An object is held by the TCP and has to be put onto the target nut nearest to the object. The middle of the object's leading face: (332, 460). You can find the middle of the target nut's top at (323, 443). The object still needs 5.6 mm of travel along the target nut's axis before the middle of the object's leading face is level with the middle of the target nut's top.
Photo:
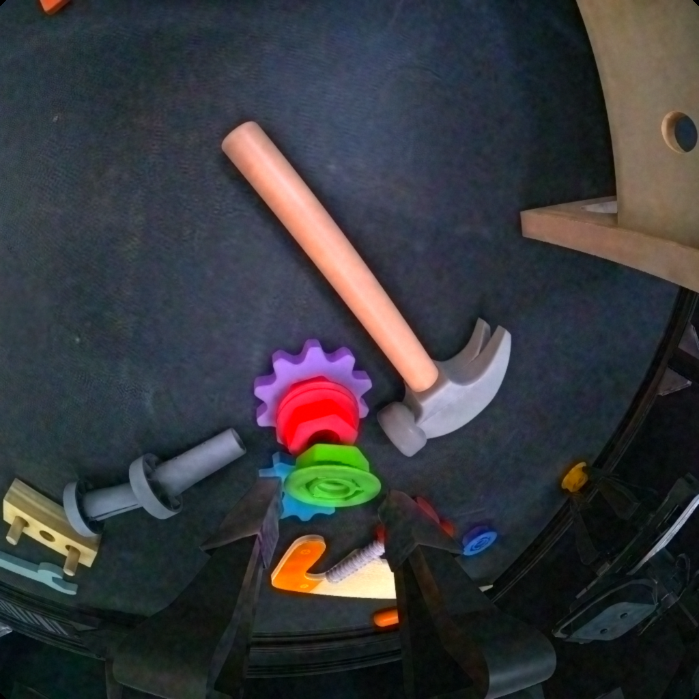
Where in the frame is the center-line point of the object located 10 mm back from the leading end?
(332, 484)
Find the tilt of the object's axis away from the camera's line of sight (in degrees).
61 degrees
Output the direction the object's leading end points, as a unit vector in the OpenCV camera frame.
[-0.01, -0.67, 0.74]
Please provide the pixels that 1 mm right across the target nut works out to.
2.6
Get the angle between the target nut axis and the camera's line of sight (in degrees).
42 degrees
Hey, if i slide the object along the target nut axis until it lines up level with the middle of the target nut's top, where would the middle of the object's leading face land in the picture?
(330, 451)
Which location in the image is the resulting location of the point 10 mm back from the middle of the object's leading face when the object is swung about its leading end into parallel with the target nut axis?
(338, 479)
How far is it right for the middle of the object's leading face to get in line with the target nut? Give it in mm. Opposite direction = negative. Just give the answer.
-1.5
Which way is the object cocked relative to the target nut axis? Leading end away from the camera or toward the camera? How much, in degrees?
Toward, 15 degrees
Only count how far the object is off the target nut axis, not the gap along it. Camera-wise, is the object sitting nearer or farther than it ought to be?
farther
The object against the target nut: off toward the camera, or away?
away
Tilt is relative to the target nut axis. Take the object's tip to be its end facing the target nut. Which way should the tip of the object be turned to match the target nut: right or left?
Left
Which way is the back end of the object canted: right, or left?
It's canted left.
